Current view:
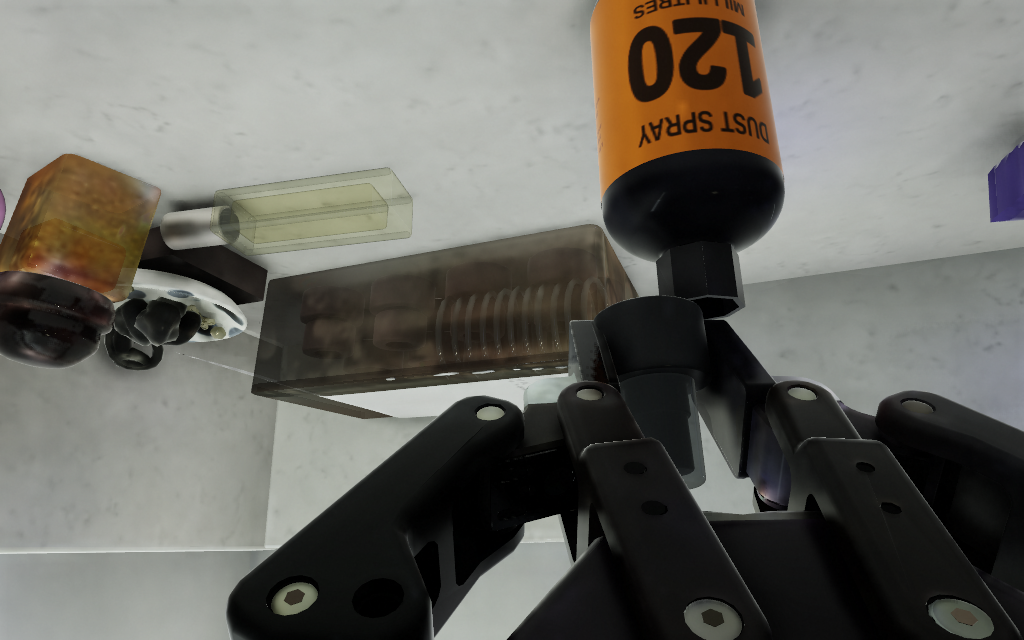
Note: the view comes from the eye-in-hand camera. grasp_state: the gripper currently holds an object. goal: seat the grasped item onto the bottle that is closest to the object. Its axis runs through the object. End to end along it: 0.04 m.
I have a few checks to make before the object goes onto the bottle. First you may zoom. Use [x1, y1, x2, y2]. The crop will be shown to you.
[400, 230, 790, 620]
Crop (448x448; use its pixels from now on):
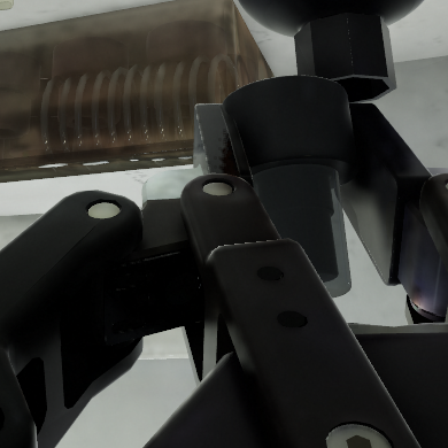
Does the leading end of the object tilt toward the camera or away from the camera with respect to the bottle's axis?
Away
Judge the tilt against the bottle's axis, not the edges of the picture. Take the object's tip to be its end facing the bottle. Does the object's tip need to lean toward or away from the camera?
It needs to lean toward the camera.
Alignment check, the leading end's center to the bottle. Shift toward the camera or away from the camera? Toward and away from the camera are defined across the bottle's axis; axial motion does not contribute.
Away
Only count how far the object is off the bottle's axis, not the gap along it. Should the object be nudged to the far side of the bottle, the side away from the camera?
Yes
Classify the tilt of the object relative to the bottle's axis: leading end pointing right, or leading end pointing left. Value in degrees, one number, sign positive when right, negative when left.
-2
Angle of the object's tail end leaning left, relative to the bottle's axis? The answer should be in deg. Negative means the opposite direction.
-2
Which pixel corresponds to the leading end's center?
(283,101)
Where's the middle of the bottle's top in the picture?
(347,91)
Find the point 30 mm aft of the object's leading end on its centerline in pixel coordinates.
(300,242)
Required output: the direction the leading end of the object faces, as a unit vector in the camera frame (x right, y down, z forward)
[-0.03, -0.91, 0.41]
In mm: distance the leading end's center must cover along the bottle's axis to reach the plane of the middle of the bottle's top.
5 mm
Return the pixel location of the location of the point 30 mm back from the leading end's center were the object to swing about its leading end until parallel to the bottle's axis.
(295,245)
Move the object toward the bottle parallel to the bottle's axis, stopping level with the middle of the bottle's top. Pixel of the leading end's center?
(281,80)
